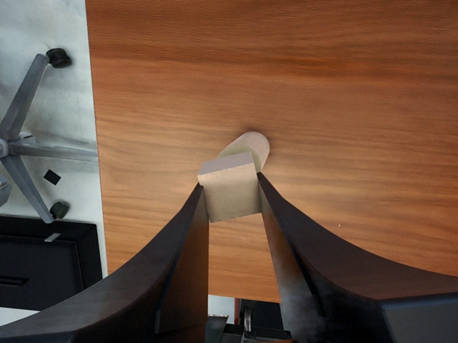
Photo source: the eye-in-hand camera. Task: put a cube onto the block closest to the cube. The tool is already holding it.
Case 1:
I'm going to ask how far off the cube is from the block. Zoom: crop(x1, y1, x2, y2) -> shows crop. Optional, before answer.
crop(180, 90, 300, 210)
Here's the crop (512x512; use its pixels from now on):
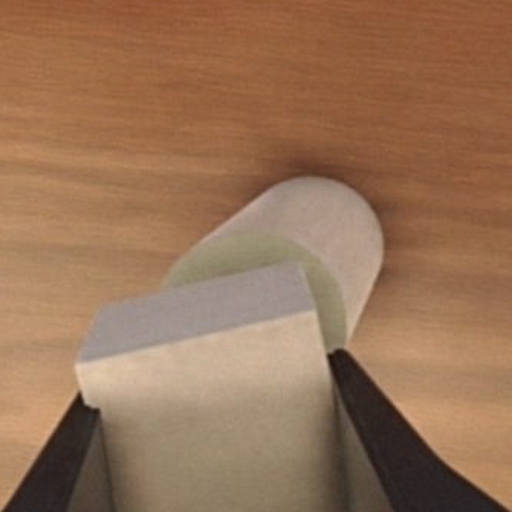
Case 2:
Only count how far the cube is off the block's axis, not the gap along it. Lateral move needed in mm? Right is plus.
3.6 mm
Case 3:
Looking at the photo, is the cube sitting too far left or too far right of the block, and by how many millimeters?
Too far left, 3.6 mm
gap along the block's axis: 15.3 mm
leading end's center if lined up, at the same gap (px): (246, 355)
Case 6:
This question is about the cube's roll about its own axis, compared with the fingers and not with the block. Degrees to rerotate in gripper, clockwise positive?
+6.3°
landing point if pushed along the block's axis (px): (225, 341)
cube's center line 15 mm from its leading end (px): (220, 408)
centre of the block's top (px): (249, 326)
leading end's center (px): (219, 372)
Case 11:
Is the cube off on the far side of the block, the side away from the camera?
Yes
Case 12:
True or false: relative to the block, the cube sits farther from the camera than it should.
True
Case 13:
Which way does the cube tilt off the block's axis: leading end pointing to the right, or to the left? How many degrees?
left, 3.9 degrees
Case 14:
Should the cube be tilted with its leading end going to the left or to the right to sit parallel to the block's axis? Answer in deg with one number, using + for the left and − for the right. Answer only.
-3.9
